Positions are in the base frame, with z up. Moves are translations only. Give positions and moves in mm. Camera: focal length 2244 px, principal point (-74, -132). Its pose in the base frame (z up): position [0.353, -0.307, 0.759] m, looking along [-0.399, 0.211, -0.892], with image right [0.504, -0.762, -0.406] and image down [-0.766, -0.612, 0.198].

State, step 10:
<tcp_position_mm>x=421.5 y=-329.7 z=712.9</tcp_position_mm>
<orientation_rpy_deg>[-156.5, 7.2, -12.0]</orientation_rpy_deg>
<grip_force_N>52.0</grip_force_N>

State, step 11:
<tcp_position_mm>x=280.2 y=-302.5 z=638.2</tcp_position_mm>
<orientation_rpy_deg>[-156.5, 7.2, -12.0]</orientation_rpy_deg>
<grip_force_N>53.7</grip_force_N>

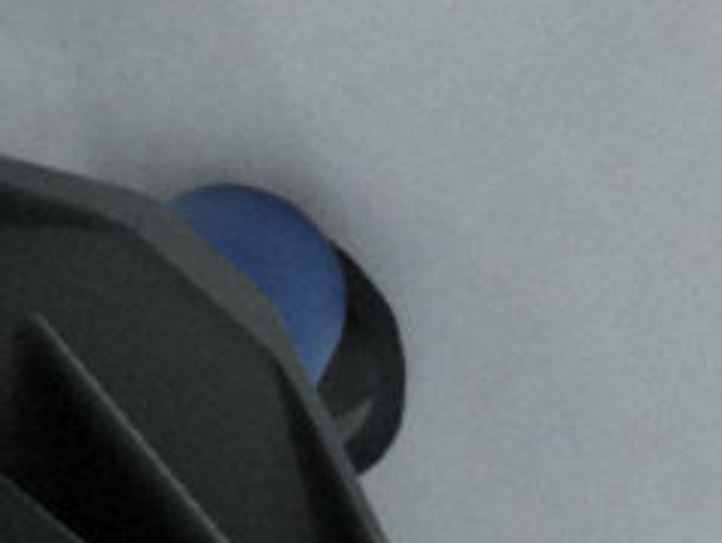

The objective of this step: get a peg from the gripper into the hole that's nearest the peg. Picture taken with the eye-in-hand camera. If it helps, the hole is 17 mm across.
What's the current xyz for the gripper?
x=280.2 y=-302.5 z=638.2

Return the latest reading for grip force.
53.7 N

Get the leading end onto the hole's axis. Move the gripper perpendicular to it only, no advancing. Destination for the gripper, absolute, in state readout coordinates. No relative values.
x=276.1 y=-306.8 z=638.2
